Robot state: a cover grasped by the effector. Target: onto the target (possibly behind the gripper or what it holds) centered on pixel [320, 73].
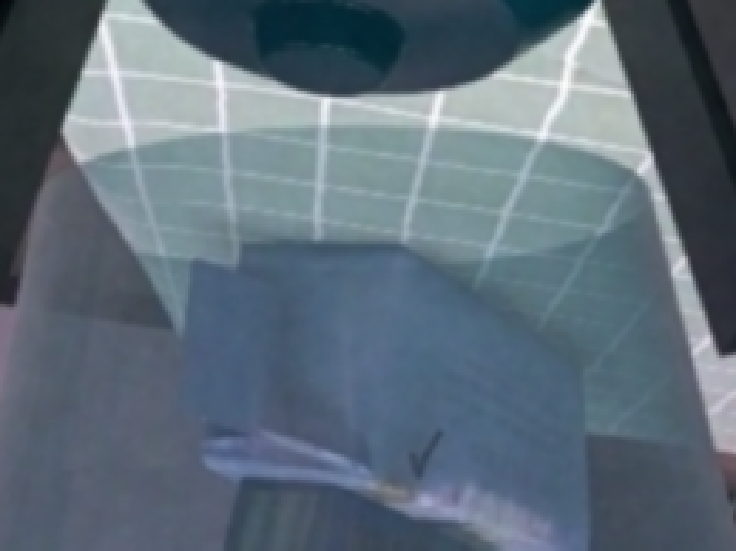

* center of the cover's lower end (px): [342, 209]
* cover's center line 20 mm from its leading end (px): [348, 498]
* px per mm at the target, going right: 13.0
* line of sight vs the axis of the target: 68°
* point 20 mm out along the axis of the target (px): [278, 348]
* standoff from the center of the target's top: 0.0072 m
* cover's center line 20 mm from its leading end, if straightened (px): [304, 492]
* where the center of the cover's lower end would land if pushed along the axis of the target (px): [354, 122]

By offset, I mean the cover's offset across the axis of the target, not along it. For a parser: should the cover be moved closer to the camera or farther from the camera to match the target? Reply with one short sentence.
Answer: It should be moved closer to the camera.

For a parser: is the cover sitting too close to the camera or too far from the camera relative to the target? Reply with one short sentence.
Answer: It is too far from the camera.

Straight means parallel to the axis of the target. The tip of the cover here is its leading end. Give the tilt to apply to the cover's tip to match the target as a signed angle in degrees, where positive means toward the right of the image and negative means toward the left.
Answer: +9°

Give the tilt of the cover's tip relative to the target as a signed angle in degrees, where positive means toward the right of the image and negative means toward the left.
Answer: -9°

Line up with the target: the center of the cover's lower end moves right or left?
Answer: left

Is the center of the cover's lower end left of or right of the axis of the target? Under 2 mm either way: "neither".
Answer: right

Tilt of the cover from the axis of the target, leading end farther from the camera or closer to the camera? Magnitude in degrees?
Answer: closer, 4°
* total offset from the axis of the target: 0.0099 m
